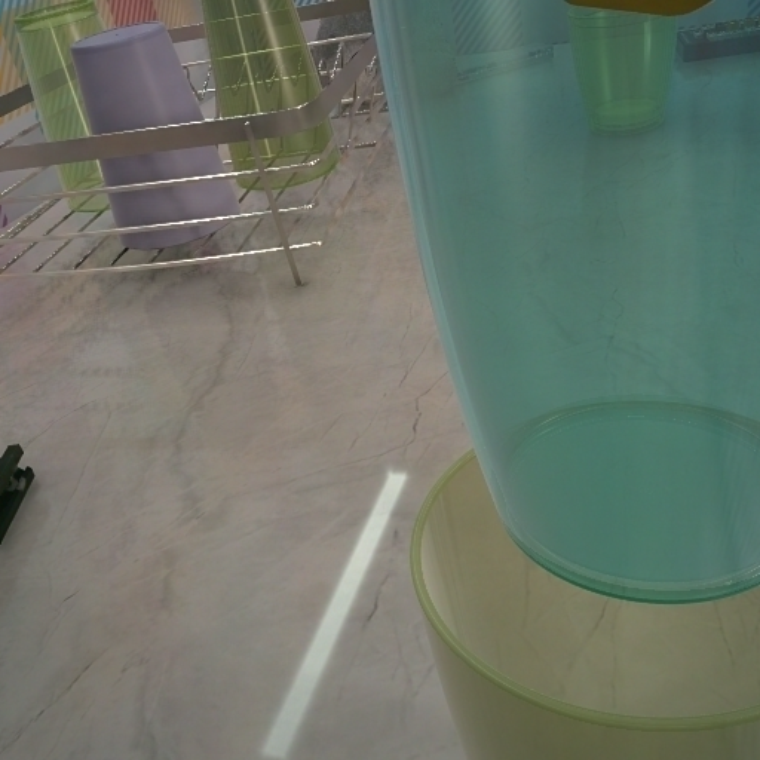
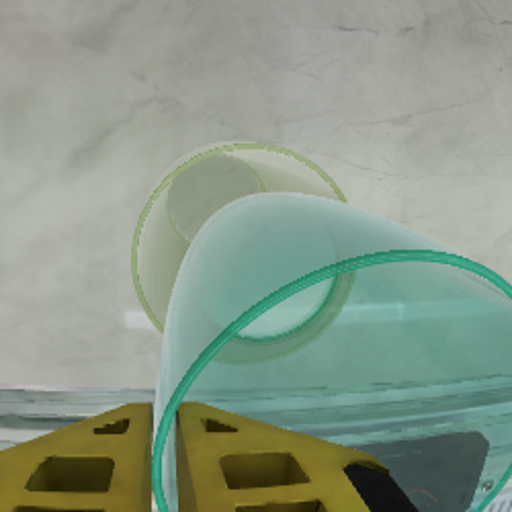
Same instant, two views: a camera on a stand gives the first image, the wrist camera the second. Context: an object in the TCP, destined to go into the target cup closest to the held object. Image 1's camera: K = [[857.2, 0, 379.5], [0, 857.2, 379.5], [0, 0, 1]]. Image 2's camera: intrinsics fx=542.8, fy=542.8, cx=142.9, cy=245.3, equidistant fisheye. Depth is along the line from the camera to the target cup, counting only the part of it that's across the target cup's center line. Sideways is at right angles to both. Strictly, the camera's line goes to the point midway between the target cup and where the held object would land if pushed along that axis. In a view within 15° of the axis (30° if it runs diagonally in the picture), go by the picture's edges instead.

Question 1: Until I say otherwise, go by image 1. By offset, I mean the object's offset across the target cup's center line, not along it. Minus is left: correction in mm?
-2.0 mm

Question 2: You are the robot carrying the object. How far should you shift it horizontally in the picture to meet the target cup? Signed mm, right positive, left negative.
-2.0 mm

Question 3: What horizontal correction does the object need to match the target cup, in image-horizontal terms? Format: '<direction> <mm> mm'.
left 2.0 mm

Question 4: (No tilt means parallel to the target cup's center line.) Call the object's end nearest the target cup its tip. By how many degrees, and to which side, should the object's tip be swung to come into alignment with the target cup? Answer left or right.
3 degrees, right

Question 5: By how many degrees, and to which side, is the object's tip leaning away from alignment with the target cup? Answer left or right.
3 degrees, left

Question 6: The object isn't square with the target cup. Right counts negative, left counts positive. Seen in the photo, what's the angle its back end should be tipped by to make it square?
3°

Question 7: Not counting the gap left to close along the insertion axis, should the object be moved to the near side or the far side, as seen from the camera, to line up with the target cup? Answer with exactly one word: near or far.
near

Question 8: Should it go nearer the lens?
Yes

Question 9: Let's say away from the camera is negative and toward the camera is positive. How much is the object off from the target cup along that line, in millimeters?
-4.5 mm
